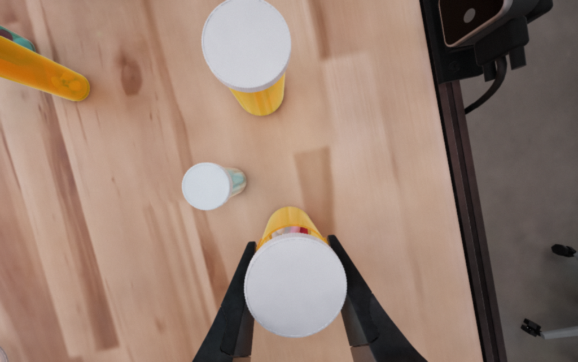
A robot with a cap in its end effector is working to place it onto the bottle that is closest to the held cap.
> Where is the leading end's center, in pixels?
(295, 280)
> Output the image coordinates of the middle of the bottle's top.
(293, 262)
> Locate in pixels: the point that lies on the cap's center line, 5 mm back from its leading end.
(295, 286)
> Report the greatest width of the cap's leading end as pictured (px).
98 px
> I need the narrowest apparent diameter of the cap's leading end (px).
95 px
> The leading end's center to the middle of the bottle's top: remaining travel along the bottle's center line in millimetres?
15.4 mm
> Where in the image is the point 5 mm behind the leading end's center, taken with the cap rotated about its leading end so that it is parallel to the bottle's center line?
(295, 286)
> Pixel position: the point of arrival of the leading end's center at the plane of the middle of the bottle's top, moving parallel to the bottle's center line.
(293, 265)
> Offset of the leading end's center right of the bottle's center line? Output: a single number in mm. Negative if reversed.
-0.4
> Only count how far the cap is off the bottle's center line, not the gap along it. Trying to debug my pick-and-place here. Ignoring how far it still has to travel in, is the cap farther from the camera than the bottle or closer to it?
Farther
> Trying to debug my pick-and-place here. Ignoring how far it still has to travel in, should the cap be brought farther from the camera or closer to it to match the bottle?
Closer
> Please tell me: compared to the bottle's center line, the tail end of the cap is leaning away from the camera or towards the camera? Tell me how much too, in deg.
0°
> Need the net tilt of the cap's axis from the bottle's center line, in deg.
0°
